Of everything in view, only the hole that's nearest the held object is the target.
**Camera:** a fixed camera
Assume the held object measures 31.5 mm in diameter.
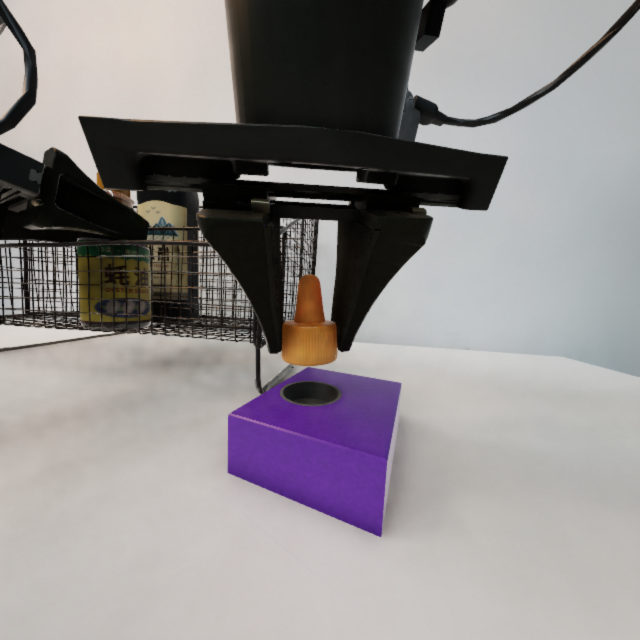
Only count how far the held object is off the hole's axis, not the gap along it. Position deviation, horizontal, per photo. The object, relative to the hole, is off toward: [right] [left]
Left
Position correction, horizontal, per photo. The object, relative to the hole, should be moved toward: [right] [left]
Right
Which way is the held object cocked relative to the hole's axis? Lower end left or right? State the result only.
Right
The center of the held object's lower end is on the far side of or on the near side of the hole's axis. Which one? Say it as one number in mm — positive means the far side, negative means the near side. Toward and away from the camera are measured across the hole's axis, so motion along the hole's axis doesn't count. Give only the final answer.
-1.7
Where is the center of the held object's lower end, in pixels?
(309, 357)
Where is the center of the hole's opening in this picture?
(310, 391)
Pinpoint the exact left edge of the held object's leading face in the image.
(281, 357)
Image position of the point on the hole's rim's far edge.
(311, 381)
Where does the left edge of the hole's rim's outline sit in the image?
(283, 390)
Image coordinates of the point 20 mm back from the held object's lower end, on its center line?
(309, 322)
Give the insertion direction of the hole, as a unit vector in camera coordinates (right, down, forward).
[-0.05, 0.99, 0.09]
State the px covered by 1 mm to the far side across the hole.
0.7
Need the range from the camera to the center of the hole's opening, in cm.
14.2 cm
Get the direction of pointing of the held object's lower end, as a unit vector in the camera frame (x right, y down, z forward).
[0.00, 0.99, 0.13]
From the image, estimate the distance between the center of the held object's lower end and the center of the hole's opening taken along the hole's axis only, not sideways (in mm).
20.9
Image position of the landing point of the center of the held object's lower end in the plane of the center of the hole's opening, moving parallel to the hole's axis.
(308, 393)
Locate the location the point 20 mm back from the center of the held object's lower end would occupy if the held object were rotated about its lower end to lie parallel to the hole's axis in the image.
(311, 322)
